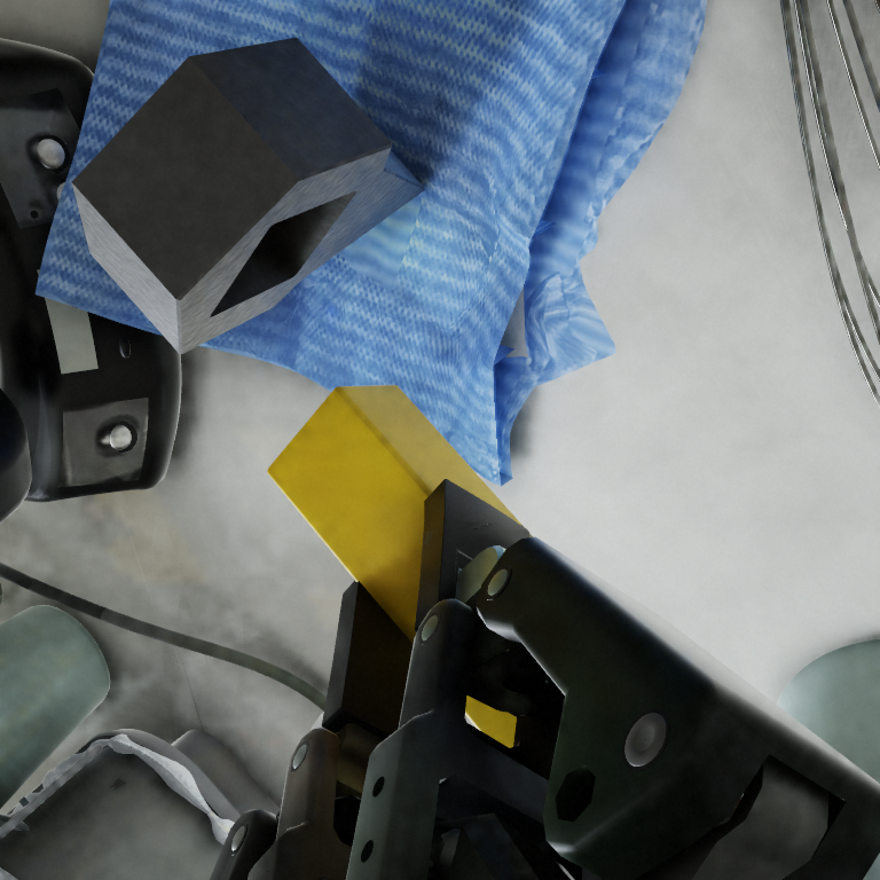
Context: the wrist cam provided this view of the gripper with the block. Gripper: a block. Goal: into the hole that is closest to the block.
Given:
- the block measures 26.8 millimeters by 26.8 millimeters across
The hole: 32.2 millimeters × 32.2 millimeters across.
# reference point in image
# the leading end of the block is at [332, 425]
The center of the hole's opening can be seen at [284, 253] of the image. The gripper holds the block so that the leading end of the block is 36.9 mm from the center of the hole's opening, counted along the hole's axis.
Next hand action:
Tilt the block's rear end 14° away from the camera, pivoting on its leading end. Roll it 19° counterclockwise, as seen from its rear end. Shift the block 17.9 mm right. Then slide it straight in.

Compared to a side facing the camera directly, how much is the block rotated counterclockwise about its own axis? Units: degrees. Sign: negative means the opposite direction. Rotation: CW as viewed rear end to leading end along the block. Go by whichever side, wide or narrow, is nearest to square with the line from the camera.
26

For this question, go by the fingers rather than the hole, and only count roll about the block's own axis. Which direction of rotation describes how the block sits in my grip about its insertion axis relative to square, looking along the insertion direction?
Clockwise

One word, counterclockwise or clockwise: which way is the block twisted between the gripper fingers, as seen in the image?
clockwise

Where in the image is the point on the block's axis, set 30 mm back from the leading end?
[416, 524]

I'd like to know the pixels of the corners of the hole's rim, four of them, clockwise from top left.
[271, 225], [359, 189], [294, 276], [208, 318]

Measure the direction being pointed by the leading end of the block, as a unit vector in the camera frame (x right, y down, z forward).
[-0.64, -0.72, 0.26]

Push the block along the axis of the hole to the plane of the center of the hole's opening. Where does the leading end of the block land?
[224, 304]

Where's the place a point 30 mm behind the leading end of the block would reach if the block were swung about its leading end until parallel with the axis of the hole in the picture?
[420, 524]
